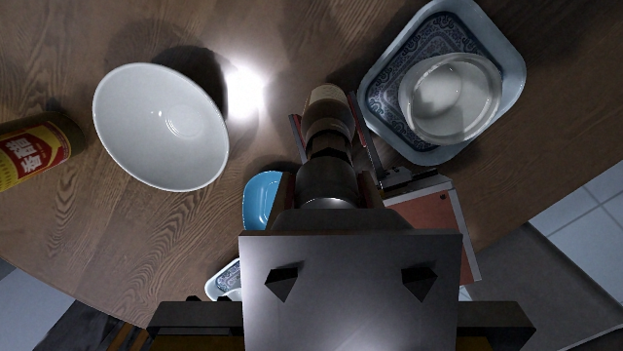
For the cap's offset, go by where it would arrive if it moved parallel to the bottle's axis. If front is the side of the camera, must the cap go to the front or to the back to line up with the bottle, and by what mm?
To the front, 2 mm.
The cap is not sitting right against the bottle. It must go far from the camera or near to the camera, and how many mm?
Near to the camera, by 2 mm.
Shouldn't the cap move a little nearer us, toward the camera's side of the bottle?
Yes
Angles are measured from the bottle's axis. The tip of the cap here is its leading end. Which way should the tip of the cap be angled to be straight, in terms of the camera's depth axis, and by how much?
Away from the camera, 11°
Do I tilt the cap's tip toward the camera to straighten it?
No.
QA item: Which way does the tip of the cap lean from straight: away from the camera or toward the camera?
The tip leans 11° toward the camera.
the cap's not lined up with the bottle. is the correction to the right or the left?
to the right
